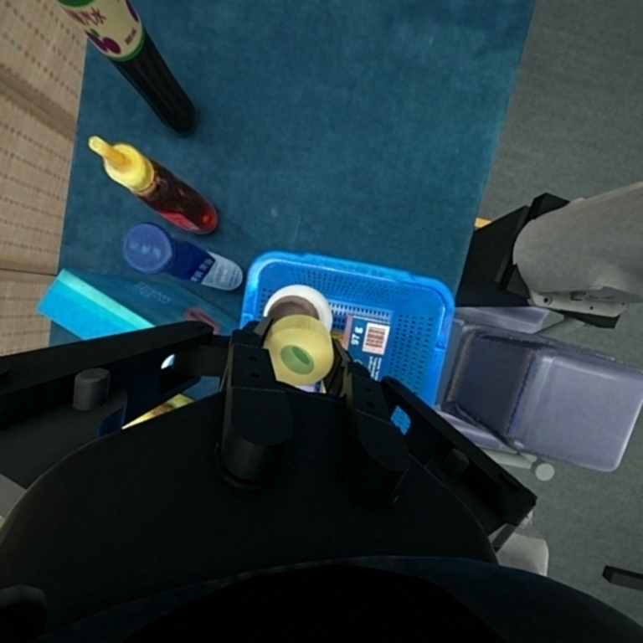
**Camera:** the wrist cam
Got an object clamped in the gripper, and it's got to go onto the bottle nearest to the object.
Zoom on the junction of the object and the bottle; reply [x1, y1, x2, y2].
[190, 250, 340, 400]
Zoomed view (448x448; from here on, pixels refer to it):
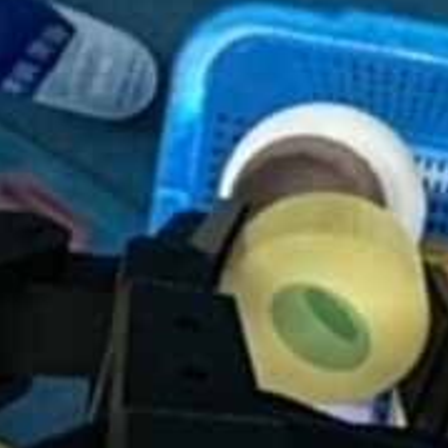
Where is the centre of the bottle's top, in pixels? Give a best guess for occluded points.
(297, 219)
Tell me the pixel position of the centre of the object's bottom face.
(327, 275)
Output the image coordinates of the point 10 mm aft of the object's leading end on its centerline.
(324, 303)
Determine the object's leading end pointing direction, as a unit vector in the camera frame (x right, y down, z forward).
[-0.04, -0.46, 0.89]
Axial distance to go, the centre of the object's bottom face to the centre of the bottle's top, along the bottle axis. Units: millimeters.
Hard to tell when looking along the axis: probably 4 to 20 mm. A look from the side would settle it.
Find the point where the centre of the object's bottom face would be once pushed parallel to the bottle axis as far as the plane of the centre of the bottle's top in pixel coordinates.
(334, 264)
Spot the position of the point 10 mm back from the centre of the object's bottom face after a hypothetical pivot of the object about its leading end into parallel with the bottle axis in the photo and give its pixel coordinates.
(321, 284)
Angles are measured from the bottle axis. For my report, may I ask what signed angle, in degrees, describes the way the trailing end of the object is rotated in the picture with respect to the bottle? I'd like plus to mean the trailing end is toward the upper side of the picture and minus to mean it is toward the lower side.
-23°
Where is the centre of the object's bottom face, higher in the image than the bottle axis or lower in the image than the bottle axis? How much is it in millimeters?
10.7 mm lower
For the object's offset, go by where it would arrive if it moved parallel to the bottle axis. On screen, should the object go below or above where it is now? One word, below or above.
above
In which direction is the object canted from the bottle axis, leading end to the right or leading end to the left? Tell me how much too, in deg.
2 degrees left
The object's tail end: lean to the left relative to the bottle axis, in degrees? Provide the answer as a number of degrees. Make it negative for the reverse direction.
-2
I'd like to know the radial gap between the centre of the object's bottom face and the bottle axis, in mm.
13.7
